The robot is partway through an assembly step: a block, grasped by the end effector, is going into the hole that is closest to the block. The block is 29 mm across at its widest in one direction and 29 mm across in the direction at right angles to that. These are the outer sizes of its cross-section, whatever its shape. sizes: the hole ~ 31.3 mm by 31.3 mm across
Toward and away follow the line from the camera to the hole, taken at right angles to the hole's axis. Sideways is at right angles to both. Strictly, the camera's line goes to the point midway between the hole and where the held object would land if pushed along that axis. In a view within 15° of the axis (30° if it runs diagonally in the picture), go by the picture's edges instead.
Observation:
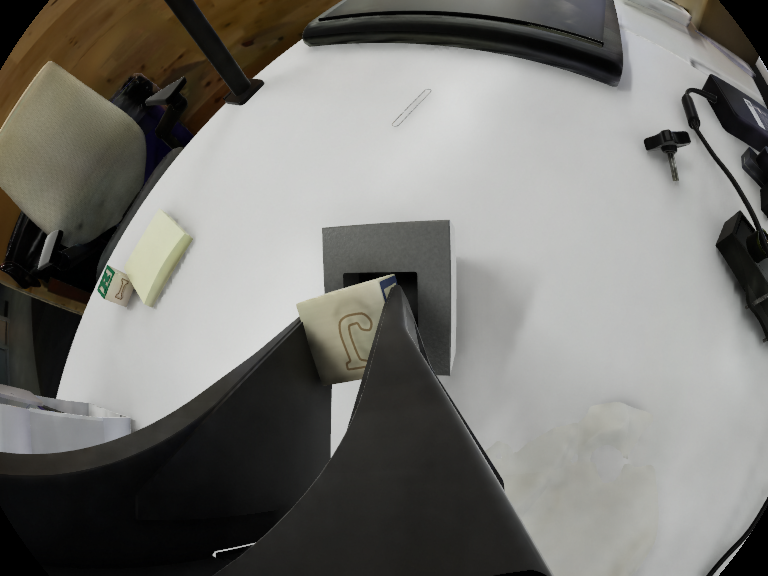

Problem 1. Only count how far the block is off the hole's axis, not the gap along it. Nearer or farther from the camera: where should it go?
nearer
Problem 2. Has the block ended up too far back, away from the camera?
Yes
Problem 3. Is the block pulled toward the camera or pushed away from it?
pushed
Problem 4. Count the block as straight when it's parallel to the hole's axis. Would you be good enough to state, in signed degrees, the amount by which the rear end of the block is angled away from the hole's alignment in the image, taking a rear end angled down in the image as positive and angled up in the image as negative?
+3.0°
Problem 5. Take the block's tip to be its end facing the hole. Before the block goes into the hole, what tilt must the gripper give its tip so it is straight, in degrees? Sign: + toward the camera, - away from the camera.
+4.4°
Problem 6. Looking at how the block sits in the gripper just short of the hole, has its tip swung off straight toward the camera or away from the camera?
Its tip has swung 4.4° away from the camera.
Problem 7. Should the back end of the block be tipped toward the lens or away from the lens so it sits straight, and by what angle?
Away from the lens, 4.4°
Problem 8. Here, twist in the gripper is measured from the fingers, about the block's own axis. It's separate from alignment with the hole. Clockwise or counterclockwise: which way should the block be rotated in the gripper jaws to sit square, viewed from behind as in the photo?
Clockwise
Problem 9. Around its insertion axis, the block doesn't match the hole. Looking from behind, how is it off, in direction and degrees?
Counter-clockwise by 14.7°
